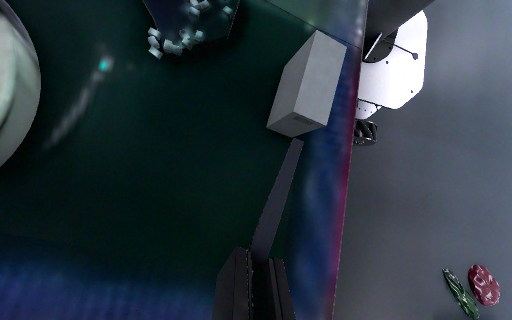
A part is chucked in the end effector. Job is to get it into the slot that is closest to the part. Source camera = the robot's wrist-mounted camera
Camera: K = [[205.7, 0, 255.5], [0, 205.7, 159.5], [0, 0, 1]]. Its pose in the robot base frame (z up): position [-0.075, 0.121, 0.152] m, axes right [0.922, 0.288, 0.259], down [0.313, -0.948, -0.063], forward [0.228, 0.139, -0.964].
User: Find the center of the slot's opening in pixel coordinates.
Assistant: (303, 120)
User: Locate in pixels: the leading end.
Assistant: (298, 139)
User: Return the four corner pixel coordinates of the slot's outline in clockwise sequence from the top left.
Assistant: (292, 118), (297, 115), (314, 123), (309, 125)
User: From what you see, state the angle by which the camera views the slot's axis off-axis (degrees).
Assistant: 68.3
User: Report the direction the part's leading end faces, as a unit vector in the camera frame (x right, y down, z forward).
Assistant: [0.36, -0.93, 0.11]
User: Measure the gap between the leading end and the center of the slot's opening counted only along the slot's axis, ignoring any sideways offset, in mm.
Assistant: 11.7
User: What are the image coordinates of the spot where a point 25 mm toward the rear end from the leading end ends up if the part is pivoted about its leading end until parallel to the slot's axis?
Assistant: (288, 177)
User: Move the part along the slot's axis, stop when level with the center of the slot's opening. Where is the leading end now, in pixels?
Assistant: (303, 122)
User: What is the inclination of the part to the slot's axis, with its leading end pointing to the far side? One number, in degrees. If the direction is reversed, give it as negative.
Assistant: -0.8
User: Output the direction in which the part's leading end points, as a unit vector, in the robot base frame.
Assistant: [0.07, 1.00, 0.04]
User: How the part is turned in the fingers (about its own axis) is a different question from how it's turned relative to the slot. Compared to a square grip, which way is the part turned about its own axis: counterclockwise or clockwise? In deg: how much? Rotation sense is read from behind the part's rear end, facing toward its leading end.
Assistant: Can't tell exactly from this view: probably between 8.0° clockwise and 23.0° counterclockwise. I'd look again from closer, or from another side.
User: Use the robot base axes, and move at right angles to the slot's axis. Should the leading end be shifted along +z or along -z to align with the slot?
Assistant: +z
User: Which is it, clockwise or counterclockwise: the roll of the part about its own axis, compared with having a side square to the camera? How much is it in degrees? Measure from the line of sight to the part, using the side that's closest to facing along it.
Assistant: Hard to tell from this view: probably between 25.0° clockwise and 6.0° counterclockwise. A closer look or another angle would help.
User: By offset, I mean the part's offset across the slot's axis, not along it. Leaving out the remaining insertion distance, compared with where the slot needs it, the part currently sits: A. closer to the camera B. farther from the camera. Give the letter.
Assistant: B
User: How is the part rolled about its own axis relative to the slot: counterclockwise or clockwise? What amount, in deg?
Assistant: Unclear from this view: somewhere between 6.0° clockwise and 25.0° counterclockwise. I'd look again from closer, or from another side.
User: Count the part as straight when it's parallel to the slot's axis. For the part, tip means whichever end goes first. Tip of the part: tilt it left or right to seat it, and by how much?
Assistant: Left by 4.4°
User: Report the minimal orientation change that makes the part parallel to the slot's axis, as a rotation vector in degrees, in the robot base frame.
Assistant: [-2, 0, 4]
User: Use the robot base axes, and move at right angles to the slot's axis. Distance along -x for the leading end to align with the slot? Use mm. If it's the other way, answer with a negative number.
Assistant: 1.5
